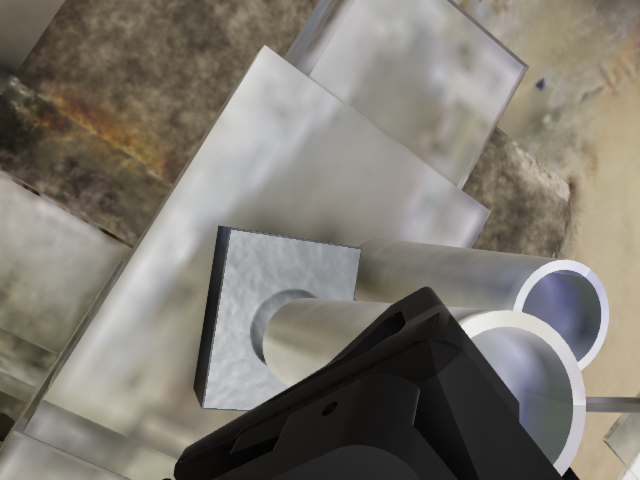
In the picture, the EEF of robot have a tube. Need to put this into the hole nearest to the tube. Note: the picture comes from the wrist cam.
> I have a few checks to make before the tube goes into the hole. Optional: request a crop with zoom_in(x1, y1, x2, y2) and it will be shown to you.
zoom_in(200, 260, 370, 430)
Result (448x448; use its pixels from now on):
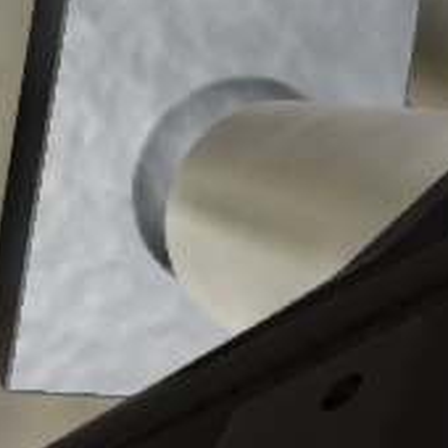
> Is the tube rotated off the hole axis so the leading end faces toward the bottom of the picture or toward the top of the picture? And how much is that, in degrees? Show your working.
Leading end at (281, 219)
30 mm back along its center line: (330, 235)
If it were straight, that would be at (333, 257)
The difference has a component of 22.0 px toward the top of the picture
At about 5.7 px/mm, that's 22.0 / 5.7 = 3.9 mm
Its back end leans asin(3.9 / 30) = 7° that way, so its leading end points toward the bottom of the picture
Answer: down, 7 degrees
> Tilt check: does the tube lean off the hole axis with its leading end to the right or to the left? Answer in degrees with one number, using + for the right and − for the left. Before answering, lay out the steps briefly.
Leading end at (281, 219)
30 mm back along its center line: (330, 235)
If it were straight, that would be at (333, 257)
The difference has a component of 2.6 px to the left
At about 5.46 px/mm, that's 2.6 / 5.46 = 0.5 mm
Its back end leans asin(0.5 / 30) = 1° that way, so its leading end points to the right
Answer: 1
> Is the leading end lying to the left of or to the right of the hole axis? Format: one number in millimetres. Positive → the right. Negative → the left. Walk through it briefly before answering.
Leading end at (281, 219), hole at (240, 185)
Gap along the axis ≈ 29.3 mm
Pushed straight in, it lands at (239, 188)
Its miss has a component of 1.4 px to the left
Scale that way ≈ 4.6 px/mm
Offset = 1.4 / 4.6 = 0.3 mm
Answer: -0.3
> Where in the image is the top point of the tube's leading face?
(276, 100)
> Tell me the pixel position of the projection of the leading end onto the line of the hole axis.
(283, 215)
